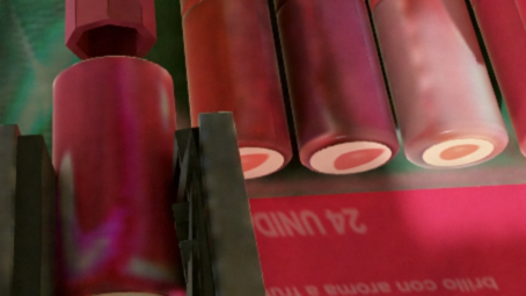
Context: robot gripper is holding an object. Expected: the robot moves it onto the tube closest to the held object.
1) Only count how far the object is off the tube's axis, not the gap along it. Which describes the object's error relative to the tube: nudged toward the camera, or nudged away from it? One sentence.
It's nudged away from the camera.
